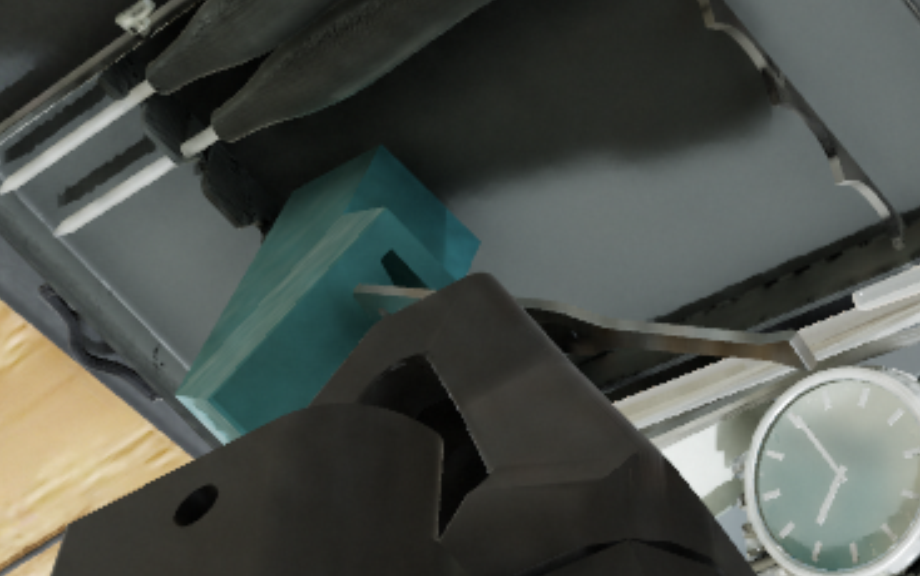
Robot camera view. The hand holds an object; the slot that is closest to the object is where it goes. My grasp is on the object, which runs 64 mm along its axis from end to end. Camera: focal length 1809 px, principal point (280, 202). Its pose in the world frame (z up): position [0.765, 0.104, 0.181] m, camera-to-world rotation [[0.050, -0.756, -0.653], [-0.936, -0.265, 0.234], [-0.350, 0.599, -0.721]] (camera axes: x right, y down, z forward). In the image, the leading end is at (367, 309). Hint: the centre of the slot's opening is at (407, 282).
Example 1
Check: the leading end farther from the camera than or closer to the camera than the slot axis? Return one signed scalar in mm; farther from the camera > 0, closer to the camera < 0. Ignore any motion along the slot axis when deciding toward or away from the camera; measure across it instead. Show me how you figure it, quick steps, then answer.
Leading end at (367, 309), slot at (407, 282)
Gap along the axis ≈ 1.4 mm
Pushed straight in, it lands at (363, 309)
Its miss has a component of 45.1 px closer to the camera
Scale that way ≈ 8.22 px/mm
Offset = 45.1 / 8.22 = 5.5 mm
Answer: -5.5
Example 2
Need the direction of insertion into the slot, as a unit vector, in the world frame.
[-0.69, 0.49, -0.54]
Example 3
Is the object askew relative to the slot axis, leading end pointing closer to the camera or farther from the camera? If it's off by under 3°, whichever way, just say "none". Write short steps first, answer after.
Leading end at (367, 309)
50 mm back along its center line: (684, 340)
If it were straight, that would be at (570, 301)
The difference has a component of 120.8 px farther from the camera
At about 10.21 px/mm, that's 120.8 / 10.21 = 11.8 mm
Its tail end leans asin(11.8 / 50) = 14° that way, so its leading end points closer to the camera
Answer: Closer
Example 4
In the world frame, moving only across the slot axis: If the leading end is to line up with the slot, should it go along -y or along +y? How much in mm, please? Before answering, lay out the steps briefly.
Move down in the image ≈ -2.7 mm, along [-0.72, -0.33, 0.62]
Move farther from the camera ≈ 5.5 mm, along [-0.13, -0.81, -0.57]
y: -2.7 × -0.33 + 5.5 × -0.81 = -3.6 mm
Answer: -y, 3.6 mm
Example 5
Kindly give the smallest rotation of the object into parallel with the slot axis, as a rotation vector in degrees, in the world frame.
[-9, -1, 11]
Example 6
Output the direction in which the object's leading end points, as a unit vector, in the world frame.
[-0.58, 0.69, -0.43]
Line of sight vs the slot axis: 22°
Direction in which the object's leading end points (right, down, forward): [-0.52, -0.01, 0.85]
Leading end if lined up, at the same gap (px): (411, 282)
